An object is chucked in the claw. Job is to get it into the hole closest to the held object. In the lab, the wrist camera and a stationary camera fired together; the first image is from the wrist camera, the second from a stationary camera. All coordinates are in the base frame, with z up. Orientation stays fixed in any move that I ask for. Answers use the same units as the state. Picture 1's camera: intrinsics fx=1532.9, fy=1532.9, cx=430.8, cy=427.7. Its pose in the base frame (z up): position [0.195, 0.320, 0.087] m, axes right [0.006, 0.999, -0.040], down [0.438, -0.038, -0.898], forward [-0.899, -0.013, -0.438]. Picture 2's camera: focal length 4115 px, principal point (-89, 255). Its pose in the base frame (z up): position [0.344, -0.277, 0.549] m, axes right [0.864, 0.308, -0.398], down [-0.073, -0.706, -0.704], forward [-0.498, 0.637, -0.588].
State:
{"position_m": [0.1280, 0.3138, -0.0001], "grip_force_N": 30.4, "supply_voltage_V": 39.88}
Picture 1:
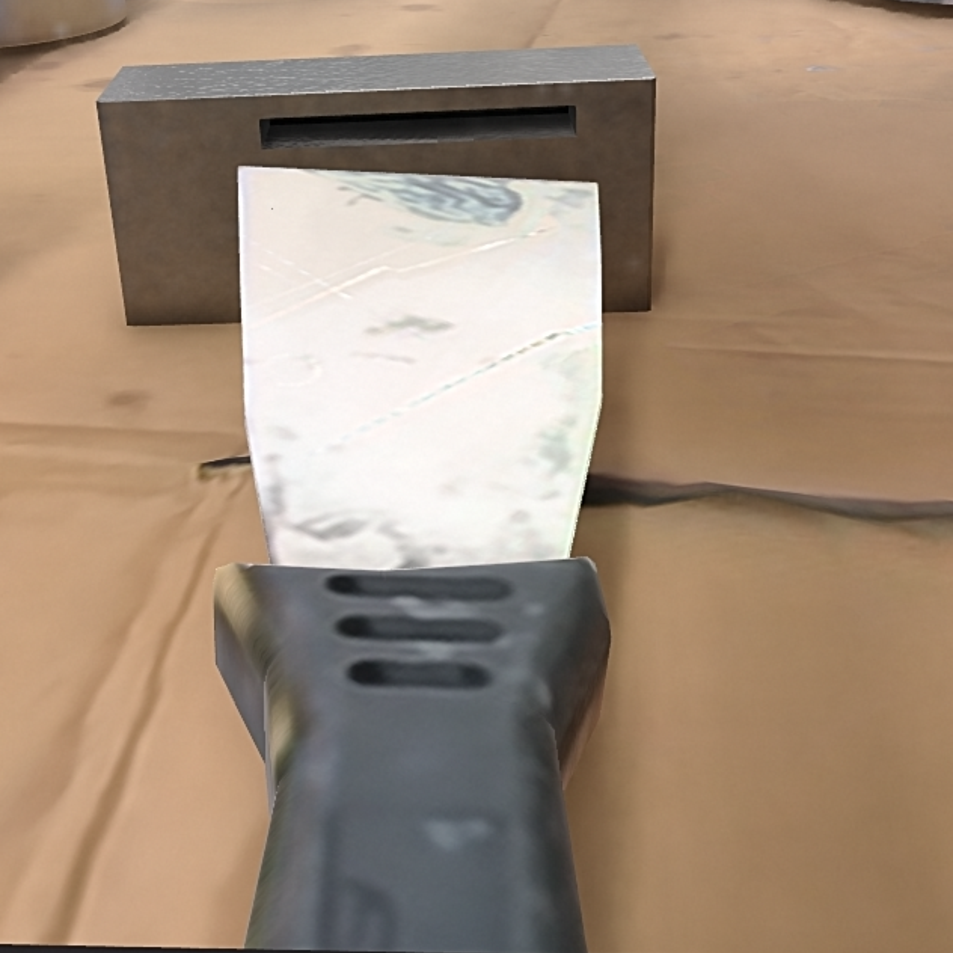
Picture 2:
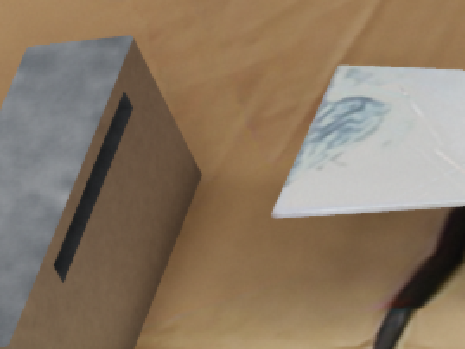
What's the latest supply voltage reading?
39.88 V
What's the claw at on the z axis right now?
-0.0001 m
